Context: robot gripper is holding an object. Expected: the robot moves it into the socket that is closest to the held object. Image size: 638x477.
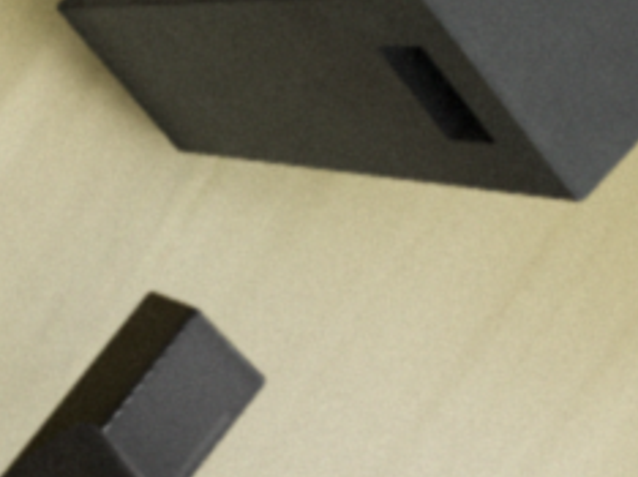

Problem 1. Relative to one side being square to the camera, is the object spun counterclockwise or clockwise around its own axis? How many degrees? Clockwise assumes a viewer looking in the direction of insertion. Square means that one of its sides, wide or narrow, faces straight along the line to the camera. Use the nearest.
33 degrees clockwise

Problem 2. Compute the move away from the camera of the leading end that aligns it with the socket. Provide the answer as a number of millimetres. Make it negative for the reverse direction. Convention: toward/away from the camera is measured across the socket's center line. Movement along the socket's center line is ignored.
-3

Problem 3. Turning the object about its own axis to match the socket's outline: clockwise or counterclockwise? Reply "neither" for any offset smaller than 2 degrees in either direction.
Counterclockwise
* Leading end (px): (209, 334)
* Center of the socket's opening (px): (435, 94)
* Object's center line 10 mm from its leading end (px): (142, 419)
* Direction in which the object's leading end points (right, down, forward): [0.61, -0.78, 0.14]
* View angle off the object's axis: 79 degrees
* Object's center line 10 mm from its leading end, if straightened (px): (134, 412)
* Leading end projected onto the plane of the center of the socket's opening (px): (430, 103)
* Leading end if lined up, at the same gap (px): (211, 328)
